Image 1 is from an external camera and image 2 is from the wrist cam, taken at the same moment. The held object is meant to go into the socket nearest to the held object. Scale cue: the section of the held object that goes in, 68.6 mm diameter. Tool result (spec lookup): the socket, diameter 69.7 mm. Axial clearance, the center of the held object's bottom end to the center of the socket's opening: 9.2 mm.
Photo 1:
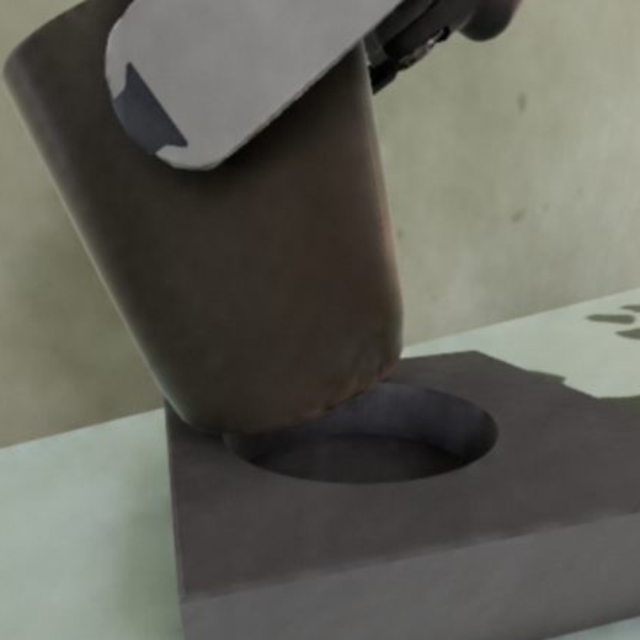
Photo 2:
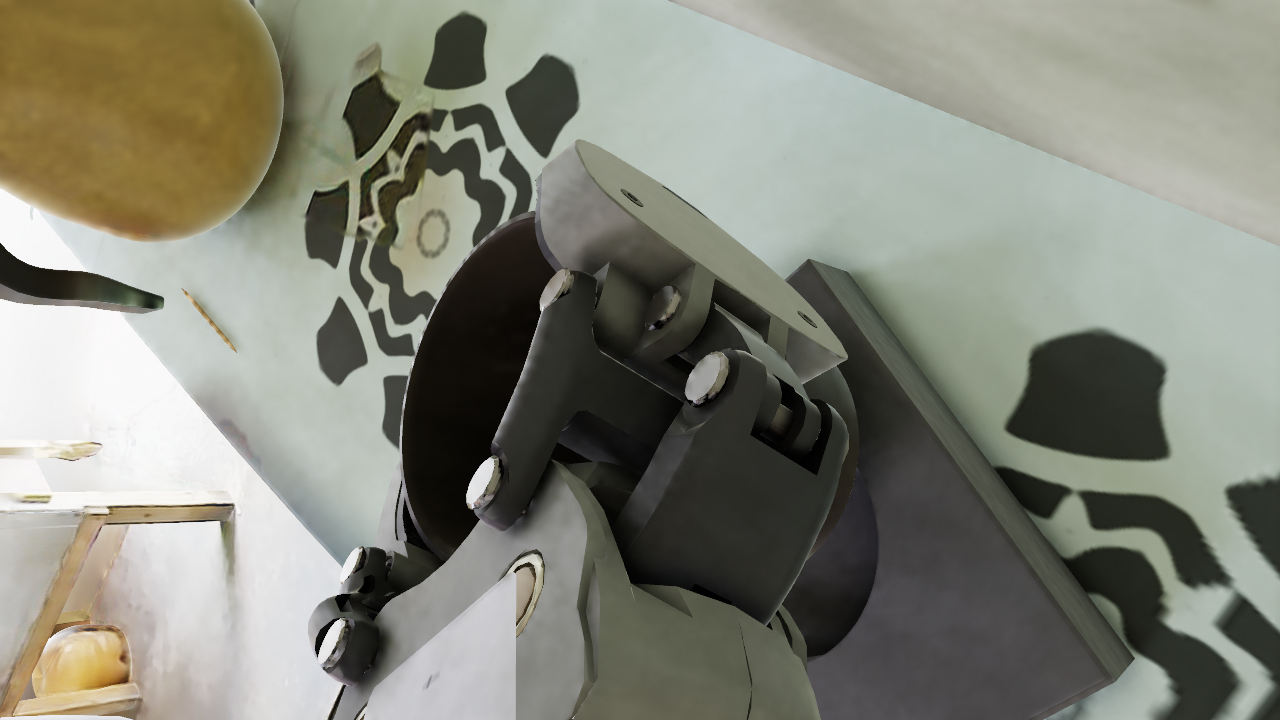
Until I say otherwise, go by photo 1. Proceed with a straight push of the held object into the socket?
Not yet. Tilt the held object's rear end 14 degrees right and 7 degrees away from the camera, pivoting on its leading end. Move the held object 17.6 mm right and 12.7 mm toward the camera. Then slide it straight in.
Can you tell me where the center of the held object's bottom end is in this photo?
(289, 375)
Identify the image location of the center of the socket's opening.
(356, 421)
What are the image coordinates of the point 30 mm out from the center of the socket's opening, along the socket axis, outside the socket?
(356, 303)
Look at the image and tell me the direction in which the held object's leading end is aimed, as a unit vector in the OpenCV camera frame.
[0.29, 0.83, 0.47]
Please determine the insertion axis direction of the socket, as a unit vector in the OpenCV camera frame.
[0.04, 0.92, 0.40]
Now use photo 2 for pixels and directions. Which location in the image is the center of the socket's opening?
(751, 533)
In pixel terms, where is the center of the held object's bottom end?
(755, 455)
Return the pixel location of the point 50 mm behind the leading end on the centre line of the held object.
(608, 414)
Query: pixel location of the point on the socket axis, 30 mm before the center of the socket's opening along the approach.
(689, 544)
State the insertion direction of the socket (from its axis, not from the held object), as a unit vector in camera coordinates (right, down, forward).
[0.59, 0.07, 0.80]
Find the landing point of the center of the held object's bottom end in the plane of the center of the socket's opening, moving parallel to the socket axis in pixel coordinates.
(772, 454)
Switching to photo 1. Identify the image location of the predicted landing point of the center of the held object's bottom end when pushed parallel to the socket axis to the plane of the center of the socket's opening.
(291, 406)
